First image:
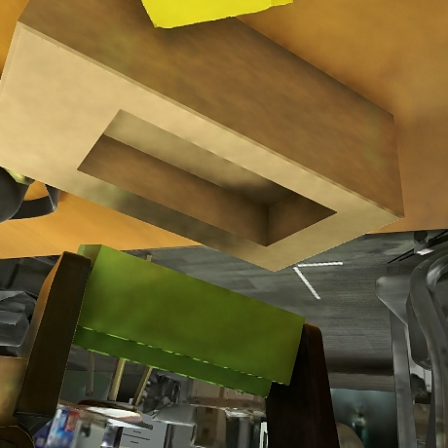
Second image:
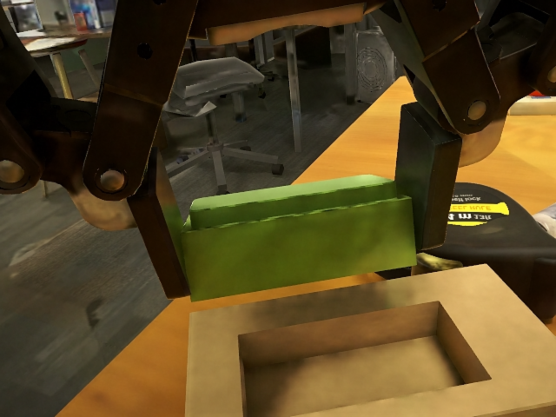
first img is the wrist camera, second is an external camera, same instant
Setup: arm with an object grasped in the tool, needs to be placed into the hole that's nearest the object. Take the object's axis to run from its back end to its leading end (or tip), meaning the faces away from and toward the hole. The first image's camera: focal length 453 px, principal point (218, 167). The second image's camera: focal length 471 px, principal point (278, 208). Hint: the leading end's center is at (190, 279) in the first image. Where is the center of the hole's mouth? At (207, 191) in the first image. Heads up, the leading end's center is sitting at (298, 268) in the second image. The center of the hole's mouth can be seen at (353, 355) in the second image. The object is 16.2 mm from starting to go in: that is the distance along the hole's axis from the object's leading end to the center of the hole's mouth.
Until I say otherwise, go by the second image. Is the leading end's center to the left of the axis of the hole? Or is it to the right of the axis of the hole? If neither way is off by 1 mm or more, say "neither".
Left

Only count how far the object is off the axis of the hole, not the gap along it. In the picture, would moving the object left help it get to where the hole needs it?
No

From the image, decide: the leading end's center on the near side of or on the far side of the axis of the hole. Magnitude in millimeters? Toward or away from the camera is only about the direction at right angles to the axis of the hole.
Far side, 20.7 mm

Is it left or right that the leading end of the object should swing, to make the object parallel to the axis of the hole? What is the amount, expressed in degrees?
Left, 3°

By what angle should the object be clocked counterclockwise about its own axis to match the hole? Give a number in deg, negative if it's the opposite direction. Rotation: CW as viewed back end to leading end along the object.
-1

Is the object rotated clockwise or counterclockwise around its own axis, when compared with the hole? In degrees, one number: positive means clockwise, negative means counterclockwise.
-1

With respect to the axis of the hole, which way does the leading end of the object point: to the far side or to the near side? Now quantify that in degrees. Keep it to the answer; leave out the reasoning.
Near side, 18°

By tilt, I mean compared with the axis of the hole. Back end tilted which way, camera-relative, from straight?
Away from the camera.

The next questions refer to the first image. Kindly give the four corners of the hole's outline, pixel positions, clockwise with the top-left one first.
(118, 108), (337, 212), (266, 247), (76, 169)

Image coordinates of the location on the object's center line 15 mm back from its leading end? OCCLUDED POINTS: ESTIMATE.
(174, 330)

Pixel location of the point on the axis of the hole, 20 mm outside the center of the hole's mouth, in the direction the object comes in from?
(195, 259)

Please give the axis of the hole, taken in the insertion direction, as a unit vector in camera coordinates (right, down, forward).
[0.13, -0.82, 0.56]

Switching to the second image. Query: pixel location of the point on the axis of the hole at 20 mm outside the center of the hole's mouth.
(351, 299)

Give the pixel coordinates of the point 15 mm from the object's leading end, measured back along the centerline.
(292, 220)

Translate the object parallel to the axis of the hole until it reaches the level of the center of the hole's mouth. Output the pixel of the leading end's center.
(302, 309)

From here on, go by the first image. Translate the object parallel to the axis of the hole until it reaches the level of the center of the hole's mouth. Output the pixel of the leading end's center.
(199, 231)

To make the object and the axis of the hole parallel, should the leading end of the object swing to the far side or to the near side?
Far side

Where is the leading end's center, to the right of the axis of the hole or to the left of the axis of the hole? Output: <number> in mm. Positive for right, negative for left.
-0.2
